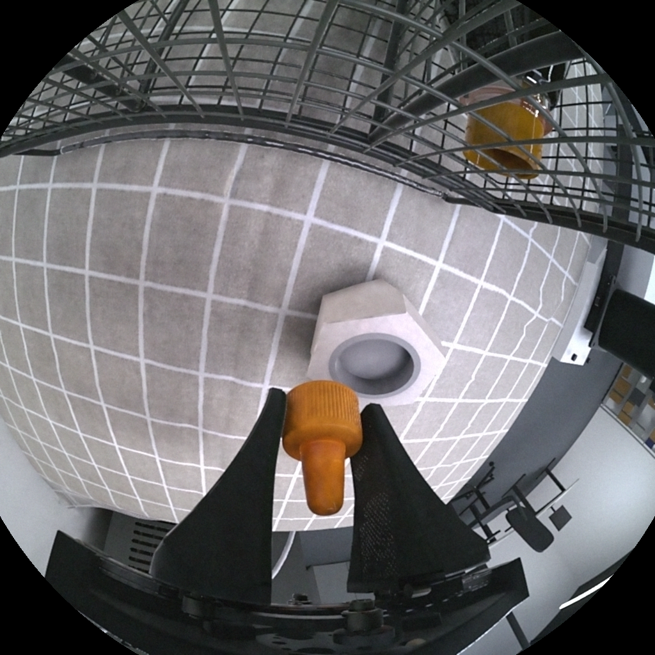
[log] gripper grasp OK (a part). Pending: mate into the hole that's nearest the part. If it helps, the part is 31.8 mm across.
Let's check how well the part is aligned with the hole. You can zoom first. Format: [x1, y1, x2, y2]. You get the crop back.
[200, 280, 460, 540]
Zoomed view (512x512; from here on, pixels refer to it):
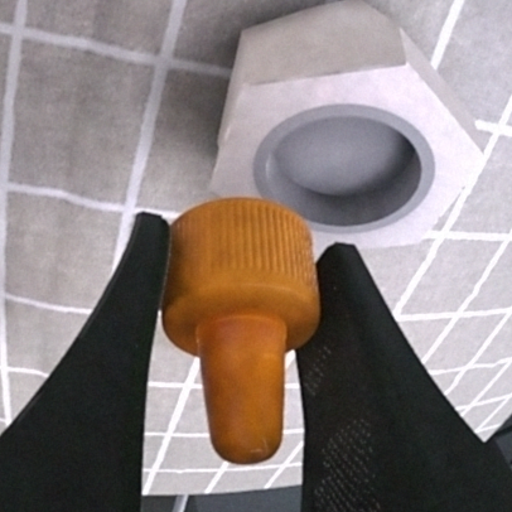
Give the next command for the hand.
Swing the part's back end 11 deg left and 5 deg away from the camera, pivoting on its leading end. Move the part 22.1 mm right. Then slide it straight in.
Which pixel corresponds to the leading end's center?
[237, 249]
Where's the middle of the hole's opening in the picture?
[343, 177]
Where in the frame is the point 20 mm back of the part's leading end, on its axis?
[241, 329]
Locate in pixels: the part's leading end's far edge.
[238, 293]
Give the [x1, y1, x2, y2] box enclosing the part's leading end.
[161, 195, 312, 293]
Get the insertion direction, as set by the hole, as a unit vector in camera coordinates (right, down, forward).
[0.14, -0.59, 0.80]
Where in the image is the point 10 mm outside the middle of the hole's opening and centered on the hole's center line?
[343, 208]
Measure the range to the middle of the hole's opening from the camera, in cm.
12.4 cm
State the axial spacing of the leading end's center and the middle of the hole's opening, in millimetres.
24.2
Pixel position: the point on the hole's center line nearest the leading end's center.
[342, 258]
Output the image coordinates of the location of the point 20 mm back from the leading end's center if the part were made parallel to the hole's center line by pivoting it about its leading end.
[220, 333]
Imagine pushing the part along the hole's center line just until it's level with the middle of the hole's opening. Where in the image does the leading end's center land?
[252, 170]
